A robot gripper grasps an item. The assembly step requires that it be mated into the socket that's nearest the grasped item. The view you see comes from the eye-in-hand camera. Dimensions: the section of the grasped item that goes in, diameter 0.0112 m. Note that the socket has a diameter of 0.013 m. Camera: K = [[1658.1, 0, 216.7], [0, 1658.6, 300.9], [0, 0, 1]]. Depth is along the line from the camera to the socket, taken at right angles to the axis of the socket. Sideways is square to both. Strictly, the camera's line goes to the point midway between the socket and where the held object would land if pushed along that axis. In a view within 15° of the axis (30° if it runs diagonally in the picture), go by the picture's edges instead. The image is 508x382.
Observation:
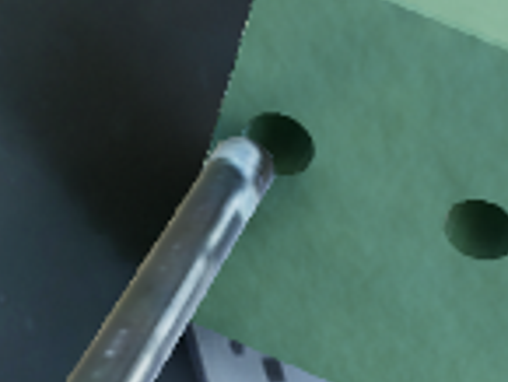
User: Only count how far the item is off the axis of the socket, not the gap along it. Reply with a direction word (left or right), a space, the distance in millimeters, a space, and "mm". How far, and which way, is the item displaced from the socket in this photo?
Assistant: left 3.4 mm
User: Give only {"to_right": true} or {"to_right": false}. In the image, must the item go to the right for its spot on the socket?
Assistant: {"to_right": true}
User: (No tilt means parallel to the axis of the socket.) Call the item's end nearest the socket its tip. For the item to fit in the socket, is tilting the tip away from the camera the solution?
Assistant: No
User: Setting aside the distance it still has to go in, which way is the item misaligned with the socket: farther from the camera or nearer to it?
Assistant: Farther
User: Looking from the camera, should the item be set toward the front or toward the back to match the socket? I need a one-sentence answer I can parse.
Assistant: It should be set toward the front.
